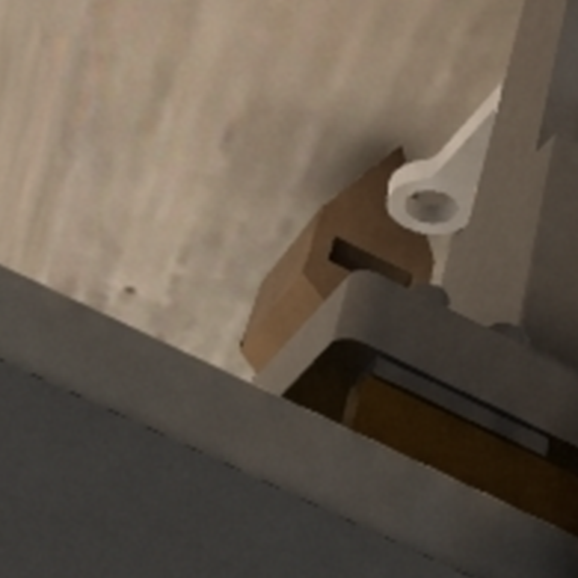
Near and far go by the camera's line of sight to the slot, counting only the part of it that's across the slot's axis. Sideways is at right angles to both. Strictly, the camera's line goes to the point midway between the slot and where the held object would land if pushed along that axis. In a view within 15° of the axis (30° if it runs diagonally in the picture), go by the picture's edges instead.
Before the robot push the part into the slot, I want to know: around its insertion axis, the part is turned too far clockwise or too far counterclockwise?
Too far counterclockwise
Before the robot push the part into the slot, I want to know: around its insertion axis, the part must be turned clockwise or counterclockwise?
Clockwise
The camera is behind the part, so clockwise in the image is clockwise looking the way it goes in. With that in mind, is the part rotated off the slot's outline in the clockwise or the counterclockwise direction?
It's rotated off in the counterclockwise direction.
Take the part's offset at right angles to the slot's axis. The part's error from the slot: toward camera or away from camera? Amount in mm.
Toward camera, 2.9 mm.
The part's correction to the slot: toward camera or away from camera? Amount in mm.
Away from camera, 2.9 mm.
